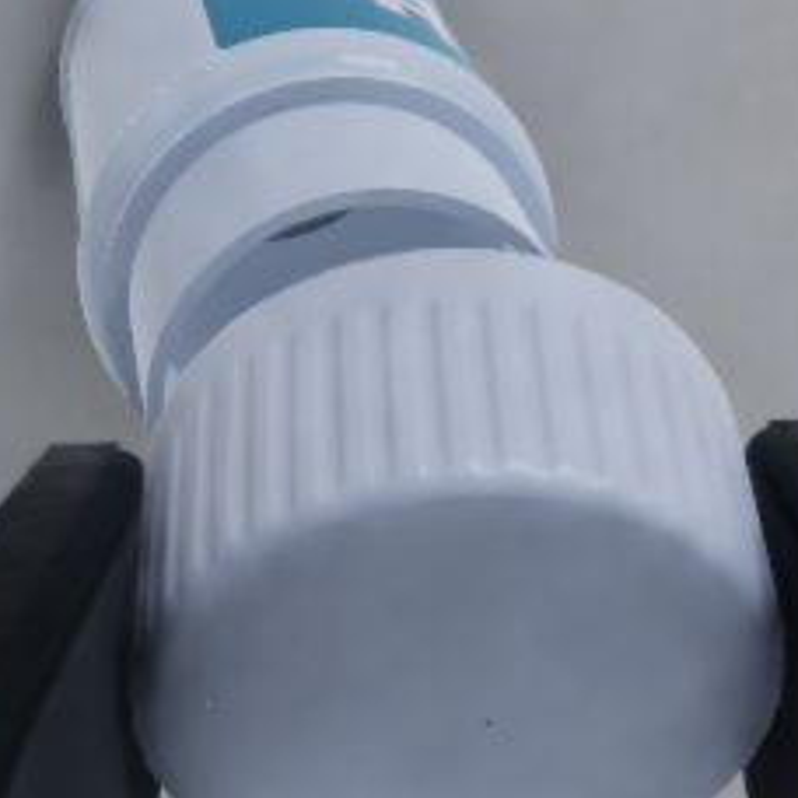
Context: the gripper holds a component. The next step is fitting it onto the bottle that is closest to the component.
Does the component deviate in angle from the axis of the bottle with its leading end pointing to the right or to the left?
Right
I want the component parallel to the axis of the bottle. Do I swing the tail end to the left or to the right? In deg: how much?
Right, 12°
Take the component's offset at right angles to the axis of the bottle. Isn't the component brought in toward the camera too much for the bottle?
Yes
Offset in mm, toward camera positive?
3 mm
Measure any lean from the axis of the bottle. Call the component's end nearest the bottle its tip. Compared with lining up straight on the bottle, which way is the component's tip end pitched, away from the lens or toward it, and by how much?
Toward the lens, 11°
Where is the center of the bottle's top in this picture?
(372, 395)
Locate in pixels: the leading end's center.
(443, 474)
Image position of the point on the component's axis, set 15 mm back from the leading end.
(460, 668)
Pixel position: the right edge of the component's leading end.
(730, 405)
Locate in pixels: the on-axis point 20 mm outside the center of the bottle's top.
(429, 553)
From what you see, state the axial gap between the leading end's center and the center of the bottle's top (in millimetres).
17 mm
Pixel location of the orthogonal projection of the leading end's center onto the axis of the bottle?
(419, 524)
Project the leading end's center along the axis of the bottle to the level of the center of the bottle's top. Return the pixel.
(393, 349)
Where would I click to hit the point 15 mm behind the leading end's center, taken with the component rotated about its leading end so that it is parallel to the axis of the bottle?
(499, 614)
